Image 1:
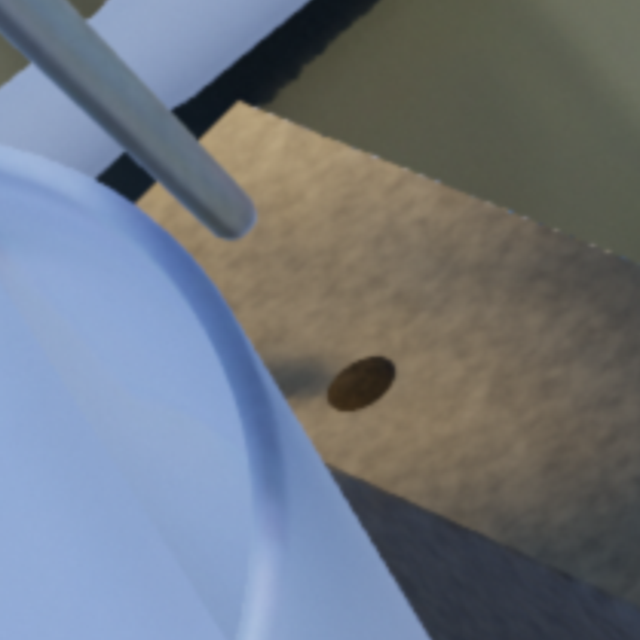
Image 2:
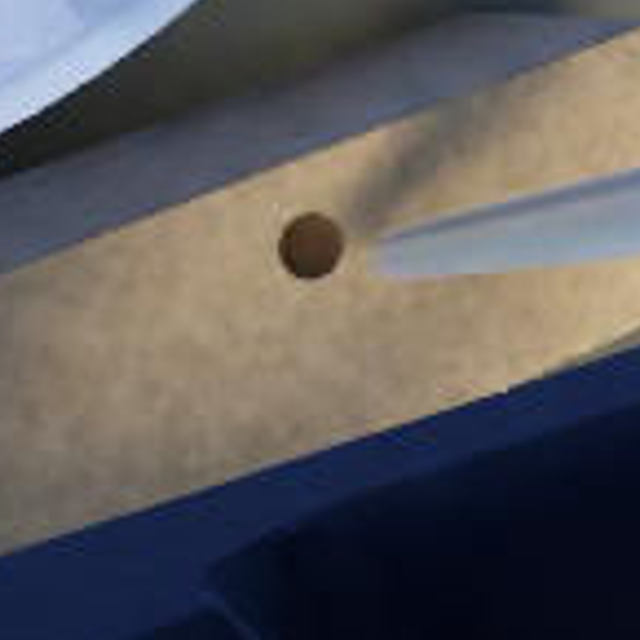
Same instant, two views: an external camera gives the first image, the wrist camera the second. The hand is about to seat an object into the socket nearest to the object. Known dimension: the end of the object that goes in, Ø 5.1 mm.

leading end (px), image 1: (244, 228)
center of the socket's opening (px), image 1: (361, 384)
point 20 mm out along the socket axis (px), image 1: (245, 203)
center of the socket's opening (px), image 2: (311, 246)
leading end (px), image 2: (386, 256)
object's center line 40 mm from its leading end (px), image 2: (635, 213)
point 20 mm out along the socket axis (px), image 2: (414, 270)
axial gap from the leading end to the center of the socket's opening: 0.0198 m
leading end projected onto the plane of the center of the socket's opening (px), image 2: (285, 233)
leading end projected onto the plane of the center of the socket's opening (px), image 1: (359, 406)

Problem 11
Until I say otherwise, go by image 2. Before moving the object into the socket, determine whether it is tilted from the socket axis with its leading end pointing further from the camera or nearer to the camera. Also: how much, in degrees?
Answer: further, 4°

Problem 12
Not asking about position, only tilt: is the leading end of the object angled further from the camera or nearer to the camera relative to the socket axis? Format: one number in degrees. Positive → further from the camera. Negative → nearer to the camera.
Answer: 4

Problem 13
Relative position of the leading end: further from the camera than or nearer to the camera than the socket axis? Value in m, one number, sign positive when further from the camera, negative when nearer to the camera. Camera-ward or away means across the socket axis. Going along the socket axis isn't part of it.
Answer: -0.0025

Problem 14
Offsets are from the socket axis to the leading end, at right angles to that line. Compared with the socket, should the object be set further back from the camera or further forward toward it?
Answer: Further back

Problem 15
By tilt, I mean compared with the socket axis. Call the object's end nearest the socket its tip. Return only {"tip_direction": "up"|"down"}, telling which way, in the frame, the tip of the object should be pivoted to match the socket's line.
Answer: {"tip_direction": "up"}
